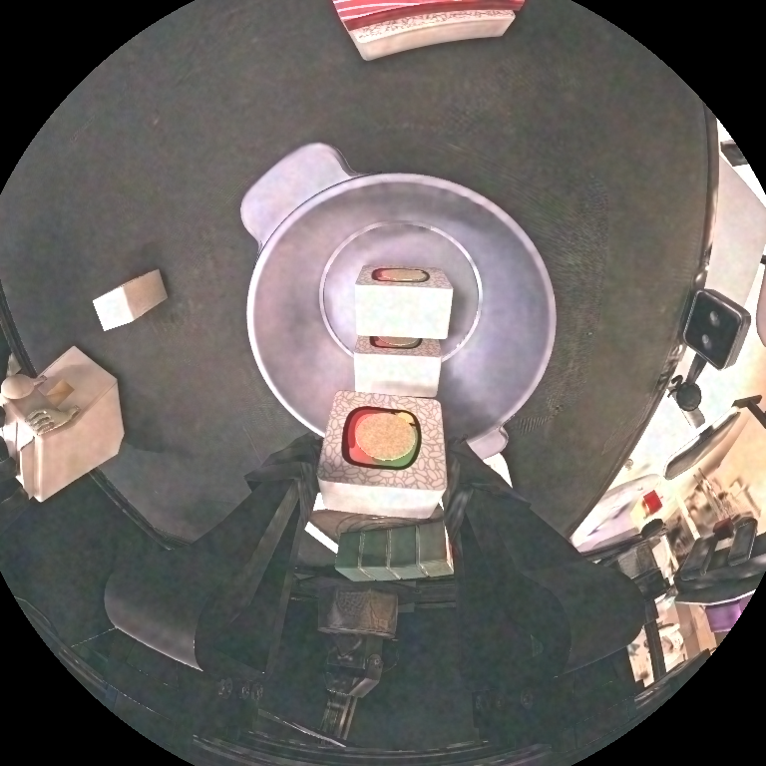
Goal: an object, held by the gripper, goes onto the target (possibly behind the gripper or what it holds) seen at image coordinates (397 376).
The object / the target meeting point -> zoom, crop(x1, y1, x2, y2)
crop(270, 240, 560, 530)
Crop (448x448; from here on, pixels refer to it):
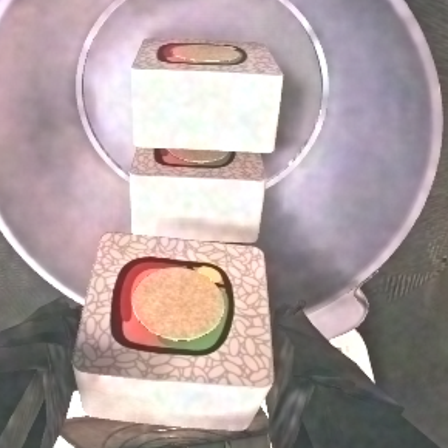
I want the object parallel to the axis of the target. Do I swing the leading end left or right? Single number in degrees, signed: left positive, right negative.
+1
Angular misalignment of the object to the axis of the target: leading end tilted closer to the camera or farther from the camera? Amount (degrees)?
closer, 7 degrees
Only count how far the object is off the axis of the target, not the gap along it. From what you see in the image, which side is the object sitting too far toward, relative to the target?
The left
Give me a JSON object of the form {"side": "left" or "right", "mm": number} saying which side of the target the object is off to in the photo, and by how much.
{"side": "left", "mm": 4}
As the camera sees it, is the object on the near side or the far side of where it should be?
the near side
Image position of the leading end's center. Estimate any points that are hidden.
(184, 196)
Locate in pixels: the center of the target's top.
(197, 211)
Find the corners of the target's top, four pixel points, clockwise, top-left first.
(131, 175), (265, 180), (257, 244), (135, 239)
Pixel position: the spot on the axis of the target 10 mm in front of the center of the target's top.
(197, 232)
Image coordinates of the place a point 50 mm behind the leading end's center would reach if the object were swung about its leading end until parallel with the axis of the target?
(173, 351)
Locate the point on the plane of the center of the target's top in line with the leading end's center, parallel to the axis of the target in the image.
(185, 183)
